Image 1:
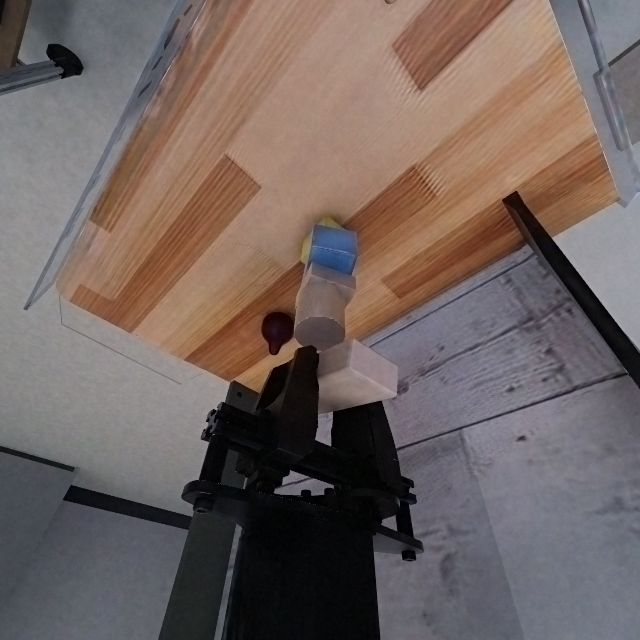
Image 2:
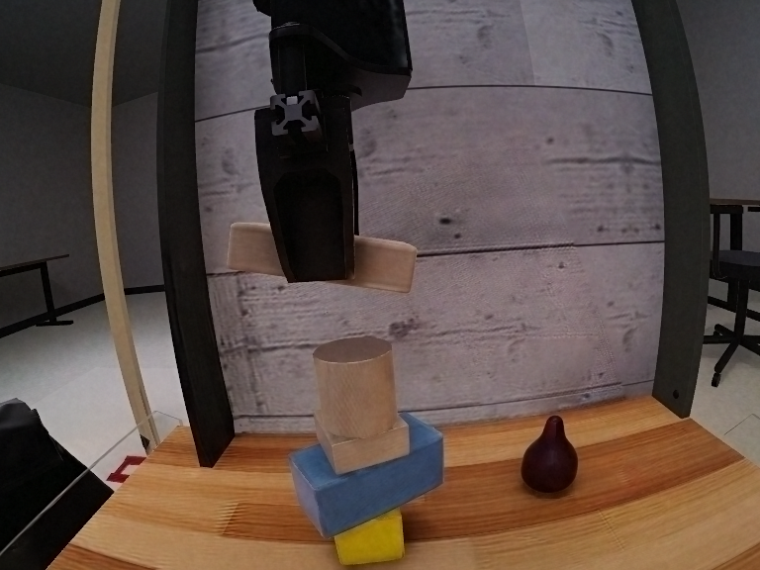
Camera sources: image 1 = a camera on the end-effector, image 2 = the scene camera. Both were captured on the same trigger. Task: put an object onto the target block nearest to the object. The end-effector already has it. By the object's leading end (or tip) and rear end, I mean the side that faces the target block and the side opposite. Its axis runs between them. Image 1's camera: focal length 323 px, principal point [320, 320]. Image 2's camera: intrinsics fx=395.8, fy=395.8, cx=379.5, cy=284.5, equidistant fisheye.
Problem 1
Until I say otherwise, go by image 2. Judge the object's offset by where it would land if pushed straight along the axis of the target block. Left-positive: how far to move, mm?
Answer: -8 mm
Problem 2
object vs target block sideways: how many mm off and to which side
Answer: 8 mm, left
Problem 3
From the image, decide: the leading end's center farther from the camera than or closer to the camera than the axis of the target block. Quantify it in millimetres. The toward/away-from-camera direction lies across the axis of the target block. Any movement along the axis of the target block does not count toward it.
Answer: Farther, 2 mm
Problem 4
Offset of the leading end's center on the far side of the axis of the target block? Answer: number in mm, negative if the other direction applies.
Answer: 2
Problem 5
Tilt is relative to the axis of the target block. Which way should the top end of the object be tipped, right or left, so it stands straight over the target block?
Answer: It should be tipped left.
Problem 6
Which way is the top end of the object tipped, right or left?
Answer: It's tipped right.
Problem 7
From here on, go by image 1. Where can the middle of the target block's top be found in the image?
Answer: [319, 334]
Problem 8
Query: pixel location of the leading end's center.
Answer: [330, 368]
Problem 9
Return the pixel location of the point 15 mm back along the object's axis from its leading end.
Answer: [325, 397]
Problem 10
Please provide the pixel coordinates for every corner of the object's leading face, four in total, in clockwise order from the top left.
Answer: [273, 371], [353, 335], [399, 364], [314, 391]
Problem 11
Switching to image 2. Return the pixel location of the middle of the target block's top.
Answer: [352, 348]
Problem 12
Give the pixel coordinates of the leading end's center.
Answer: [320, 276]
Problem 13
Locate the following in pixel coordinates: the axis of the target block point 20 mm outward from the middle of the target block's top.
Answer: [346, 295]
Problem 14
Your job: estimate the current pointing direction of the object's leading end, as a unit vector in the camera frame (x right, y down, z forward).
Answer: [-0.14, 0.98, 0.15]
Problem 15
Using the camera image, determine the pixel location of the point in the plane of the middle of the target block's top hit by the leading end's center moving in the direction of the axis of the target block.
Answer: [329, 349]
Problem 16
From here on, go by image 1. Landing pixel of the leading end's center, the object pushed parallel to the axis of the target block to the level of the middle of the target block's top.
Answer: [331, 328]
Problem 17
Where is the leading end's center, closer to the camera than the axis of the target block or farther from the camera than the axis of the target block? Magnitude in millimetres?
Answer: Closer, 6 mm
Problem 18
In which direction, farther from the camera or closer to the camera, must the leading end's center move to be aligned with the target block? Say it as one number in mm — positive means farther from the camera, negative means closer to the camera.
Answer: 6
